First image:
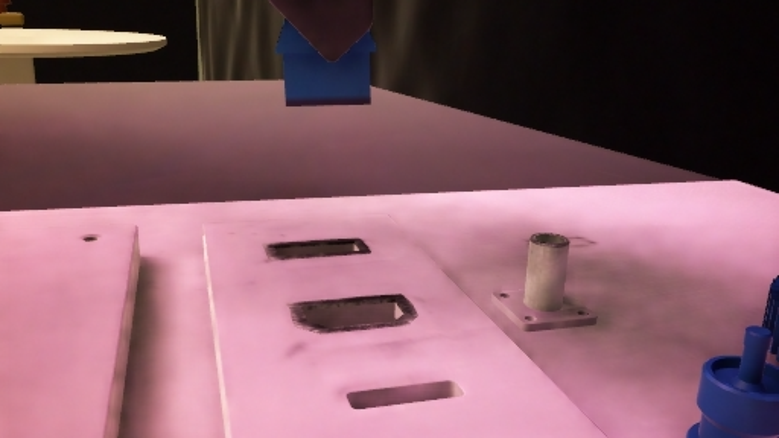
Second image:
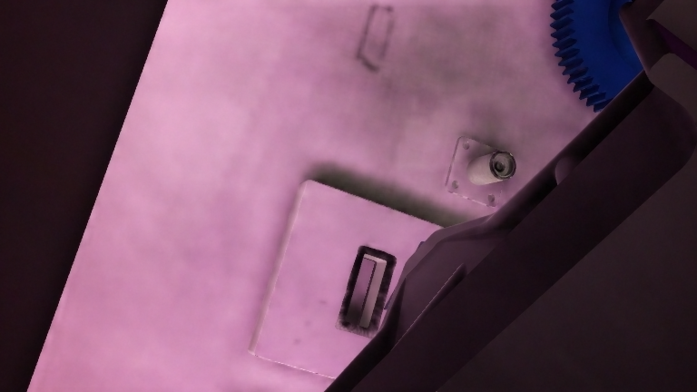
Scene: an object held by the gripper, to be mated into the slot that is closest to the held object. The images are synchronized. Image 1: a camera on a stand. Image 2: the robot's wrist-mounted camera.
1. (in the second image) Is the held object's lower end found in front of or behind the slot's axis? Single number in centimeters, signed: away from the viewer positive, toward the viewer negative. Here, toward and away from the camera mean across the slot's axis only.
-0.02

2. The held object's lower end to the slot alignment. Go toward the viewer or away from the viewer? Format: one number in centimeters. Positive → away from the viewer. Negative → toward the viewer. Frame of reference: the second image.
0.02

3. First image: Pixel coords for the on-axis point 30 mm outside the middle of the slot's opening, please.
[318, 119]

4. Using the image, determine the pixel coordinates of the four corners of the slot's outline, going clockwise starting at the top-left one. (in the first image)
[273, 245], [354, 240], [362, 250], [277, 256]

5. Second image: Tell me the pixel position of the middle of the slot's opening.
[366, 290]

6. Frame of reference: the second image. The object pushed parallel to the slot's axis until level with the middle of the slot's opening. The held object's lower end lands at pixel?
[366, 280]

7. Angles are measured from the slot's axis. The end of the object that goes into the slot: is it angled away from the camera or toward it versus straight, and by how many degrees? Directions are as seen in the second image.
Away from the camera, 2°

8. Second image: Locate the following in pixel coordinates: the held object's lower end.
[413, 281]

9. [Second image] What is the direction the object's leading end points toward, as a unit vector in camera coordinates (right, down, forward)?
[-0.27, 0.07, 0.96]

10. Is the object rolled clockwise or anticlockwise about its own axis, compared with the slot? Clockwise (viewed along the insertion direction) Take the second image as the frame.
clockwise

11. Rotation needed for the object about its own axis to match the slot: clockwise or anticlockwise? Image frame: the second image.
anticlockwise

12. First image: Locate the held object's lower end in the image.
[328, 103]

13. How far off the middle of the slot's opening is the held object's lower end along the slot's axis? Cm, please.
3.32 cm

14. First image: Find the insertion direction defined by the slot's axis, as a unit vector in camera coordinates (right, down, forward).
[-0.03, 0.96, 0.29]

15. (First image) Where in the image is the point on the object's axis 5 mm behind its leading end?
[327, 80]

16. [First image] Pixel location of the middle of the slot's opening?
[317, 248]

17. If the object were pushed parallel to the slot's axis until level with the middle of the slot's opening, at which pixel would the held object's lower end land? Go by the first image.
[327, 246]

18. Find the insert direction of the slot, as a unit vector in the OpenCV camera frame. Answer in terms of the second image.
[-0.31, 0.09, 0.95]

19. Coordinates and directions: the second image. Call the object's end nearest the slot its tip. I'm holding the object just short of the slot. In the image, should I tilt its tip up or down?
Down

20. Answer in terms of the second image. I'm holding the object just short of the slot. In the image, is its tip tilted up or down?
Up
